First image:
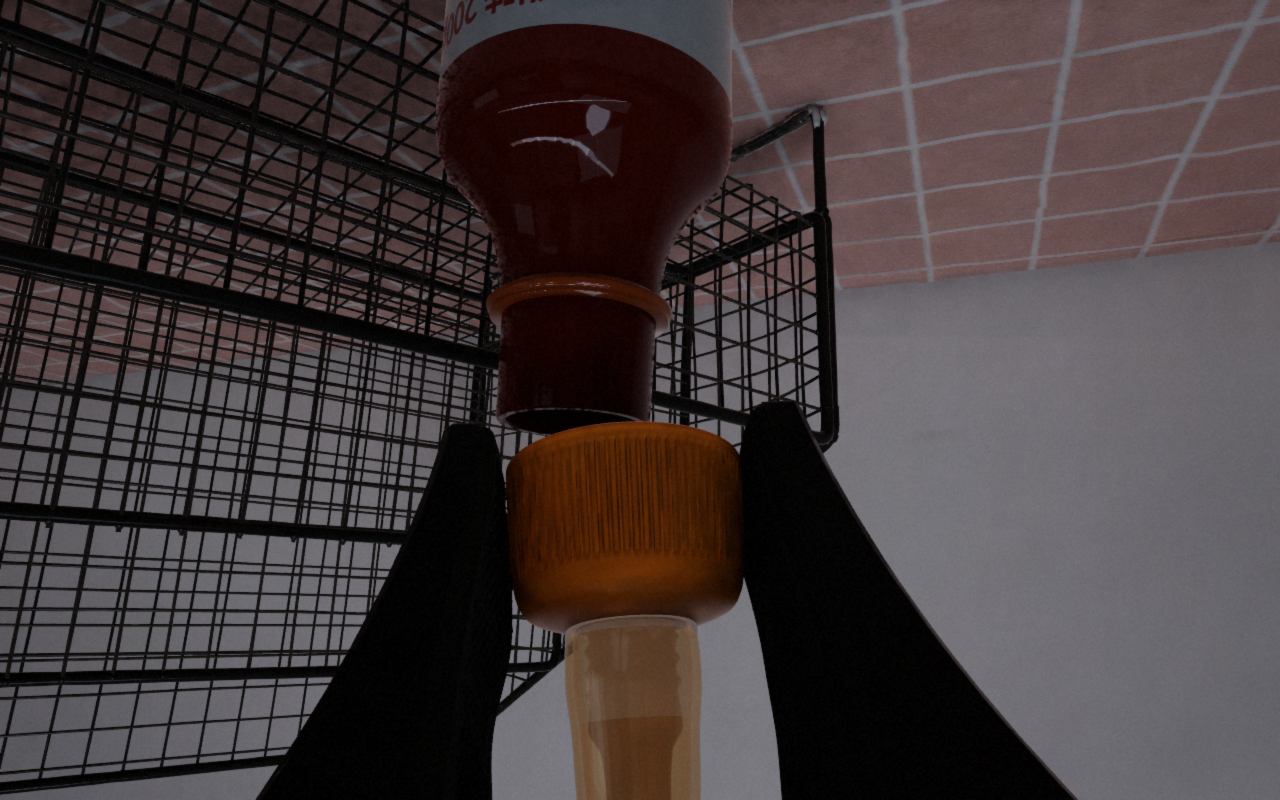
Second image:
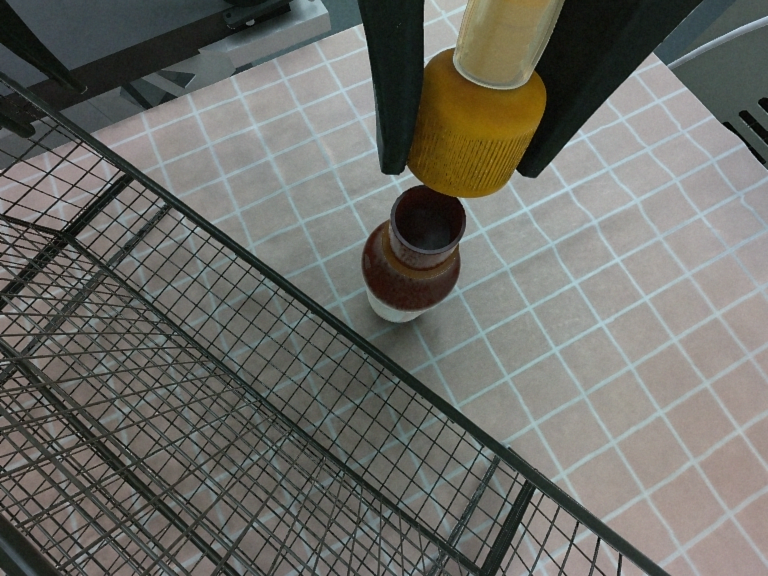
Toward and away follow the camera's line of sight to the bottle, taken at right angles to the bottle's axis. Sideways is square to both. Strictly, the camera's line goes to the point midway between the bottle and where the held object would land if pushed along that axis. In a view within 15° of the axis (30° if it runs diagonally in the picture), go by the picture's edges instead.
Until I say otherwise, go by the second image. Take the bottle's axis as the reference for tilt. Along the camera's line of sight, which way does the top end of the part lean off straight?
Away from the camera
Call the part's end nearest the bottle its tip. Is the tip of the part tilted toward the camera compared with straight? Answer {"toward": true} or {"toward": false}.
{"toward": true}
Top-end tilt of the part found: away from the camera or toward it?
The top end is tilted 14° away from the camera.
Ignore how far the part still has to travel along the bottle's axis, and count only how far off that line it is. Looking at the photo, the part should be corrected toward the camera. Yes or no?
Yes
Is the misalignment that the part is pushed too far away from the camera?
Yes
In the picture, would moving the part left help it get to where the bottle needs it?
Yes
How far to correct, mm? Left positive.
1.1 mm
